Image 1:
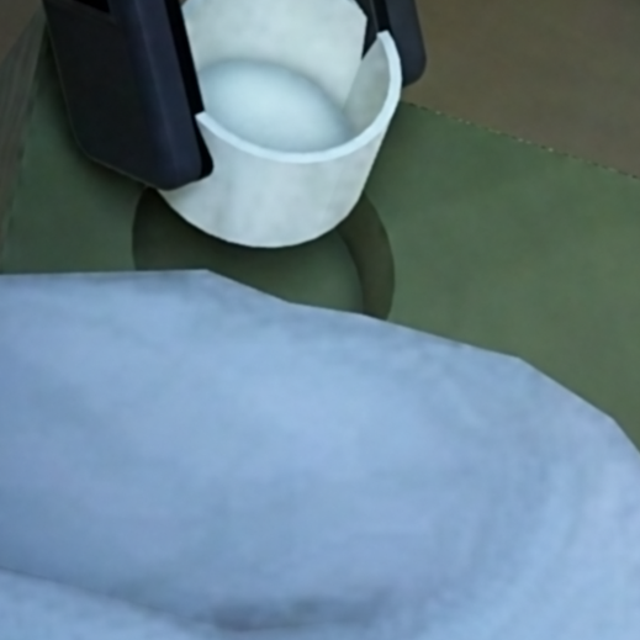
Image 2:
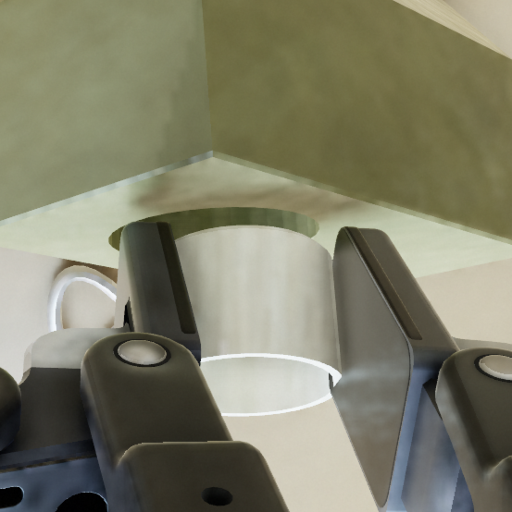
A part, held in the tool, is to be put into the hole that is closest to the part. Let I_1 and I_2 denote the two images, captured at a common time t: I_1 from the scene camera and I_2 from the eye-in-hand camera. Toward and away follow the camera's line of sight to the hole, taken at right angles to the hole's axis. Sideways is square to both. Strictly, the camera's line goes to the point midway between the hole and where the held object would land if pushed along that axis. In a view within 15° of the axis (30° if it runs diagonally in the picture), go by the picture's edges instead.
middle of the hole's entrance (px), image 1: (265, 257)
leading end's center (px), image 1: (253, 153)
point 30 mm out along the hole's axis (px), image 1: (359, 151)
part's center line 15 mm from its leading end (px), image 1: (279, 80)
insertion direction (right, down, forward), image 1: [-0.40, 0.37, 0.84]
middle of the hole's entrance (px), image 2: (213, 236)
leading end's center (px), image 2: (239, 262)
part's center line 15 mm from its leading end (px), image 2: (244, 362)
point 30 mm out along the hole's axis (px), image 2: (227, 436)
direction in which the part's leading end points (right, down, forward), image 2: [0.01, -0.88, 0.48]
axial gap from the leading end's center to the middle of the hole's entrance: 6.5 mm
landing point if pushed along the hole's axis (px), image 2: (236, 217)
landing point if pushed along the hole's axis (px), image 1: (234, 176)
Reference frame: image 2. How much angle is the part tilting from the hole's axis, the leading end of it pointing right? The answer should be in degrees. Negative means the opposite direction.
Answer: 1
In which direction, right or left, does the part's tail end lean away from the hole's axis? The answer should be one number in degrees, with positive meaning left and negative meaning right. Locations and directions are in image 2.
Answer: 1
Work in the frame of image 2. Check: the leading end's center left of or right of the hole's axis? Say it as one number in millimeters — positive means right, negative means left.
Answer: 3.6
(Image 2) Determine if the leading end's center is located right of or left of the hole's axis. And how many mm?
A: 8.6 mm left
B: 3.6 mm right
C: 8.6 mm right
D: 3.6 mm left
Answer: B
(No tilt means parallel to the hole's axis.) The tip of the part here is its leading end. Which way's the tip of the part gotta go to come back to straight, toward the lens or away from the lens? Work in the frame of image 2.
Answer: Toward
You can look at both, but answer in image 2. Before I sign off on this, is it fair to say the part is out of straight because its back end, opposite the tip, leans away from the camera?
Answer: No
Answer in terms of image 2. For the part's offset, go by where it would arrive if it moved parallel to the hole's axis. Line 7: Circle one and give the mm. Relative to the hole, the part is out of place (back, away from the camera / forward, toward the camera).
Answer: Forward, toward the camera, 9.7 mm
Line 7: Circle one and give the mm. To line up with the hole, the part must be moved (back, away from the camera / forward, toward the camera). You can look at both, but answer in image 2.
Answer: Back, away from the camera, 9.7 mm
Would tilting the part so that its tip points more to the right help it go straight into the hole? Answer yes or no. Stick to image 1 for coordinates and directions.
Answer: no
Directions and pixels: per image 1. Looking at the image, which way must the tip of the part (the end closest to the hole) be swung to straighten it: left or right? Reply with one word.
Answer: left
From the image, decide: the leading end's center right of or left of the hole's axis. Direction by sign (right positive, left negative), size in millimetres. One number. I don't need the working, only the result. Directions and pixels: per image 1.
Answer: -8.7
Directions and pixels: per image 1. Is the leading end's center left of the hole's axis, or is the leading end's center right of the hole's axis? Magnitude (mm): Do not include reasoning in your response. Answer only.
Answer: left, 8.7 mm
